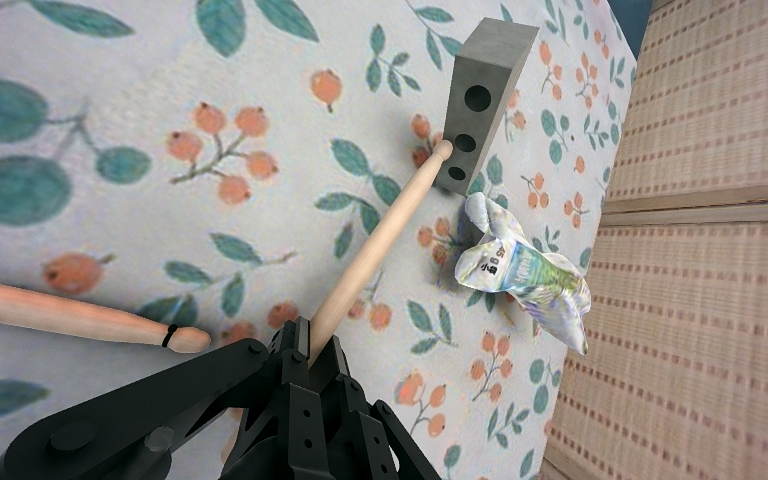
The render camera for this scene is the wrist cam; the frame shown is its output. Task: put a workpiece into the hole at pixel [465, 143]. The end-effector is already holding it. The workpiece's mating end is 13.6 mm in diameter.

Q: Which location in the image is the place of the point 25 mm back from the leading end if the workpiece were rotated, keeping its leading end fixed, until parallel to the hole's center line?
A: [431, 166]
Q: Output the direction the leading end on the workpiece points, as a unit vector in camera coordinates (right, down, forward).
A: [0.55, -0.81, 0.23]
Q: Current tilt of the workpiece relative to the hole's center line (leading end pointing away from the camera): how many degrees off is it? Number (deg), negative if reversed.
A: -2
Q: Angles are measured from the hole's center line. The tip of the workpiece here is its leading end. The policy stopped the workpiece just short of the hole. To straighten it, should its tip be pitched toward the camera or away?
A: Its tip should be pitched away from the camera.
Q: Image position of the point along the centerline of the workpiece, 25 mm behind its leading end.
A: [431, 166]
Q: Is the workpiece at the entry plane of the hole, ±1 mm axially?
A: yes
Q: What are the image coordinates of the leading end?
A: [447, 142]
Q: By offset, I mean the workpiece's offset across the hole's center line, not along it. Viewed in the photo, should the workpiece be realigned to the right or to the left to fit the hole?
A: Right
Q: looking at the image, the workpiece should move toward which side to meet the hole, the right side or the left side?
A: the right side
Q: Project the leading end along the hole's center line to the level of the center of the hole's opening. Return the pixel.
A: [448, 142]
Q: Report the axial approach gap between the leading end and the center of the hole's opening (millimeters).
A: 0.3
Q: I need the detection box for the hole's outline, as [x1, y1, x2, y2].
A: [454, 133, 475, 152]
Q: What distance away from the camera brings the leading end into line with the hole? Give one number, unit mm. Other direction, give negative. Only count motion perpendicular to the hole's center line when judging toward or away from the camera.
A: -8.2
